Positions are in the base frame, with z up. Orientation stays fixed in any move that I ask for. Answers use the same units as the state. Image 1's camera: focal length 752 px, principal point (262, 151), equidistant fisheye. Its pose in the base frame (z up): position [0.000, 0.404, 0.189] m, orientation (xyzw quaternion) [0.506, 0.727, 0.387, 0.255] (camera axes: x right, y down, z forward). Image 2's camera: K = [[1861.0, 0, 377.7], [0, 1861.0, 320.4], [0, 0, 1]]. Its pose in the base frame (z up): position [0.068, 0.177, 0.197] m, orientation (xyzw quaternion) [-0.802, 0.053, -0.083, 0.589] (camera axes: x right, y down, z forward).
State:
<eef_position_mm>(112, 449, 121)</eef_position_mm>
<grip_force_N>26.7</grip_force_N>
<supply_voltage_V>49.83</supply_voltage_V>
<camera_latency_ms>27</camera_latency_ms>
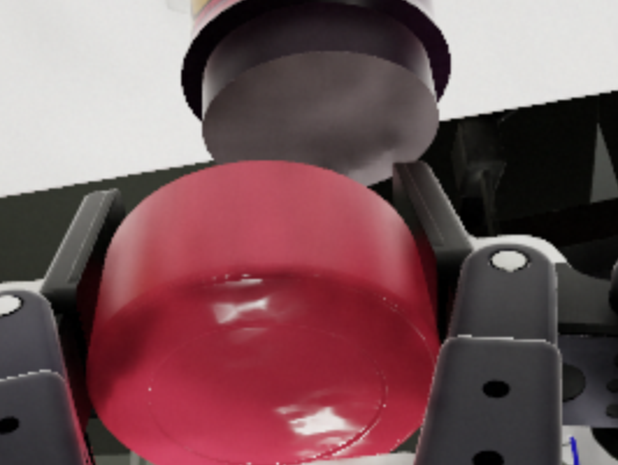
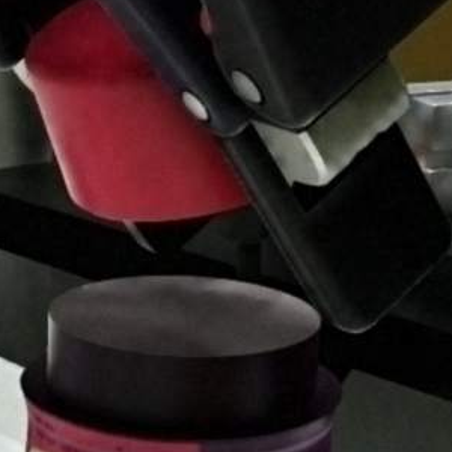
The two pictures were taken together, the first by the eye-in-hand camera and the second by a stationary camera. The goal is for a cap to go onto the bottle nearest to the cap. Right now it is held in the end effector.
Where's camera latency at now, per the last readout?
27 ms
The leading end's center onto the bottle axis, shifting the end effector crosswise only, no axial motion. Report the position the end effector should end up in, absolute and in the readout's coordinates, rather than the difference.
(107, 459, 121)
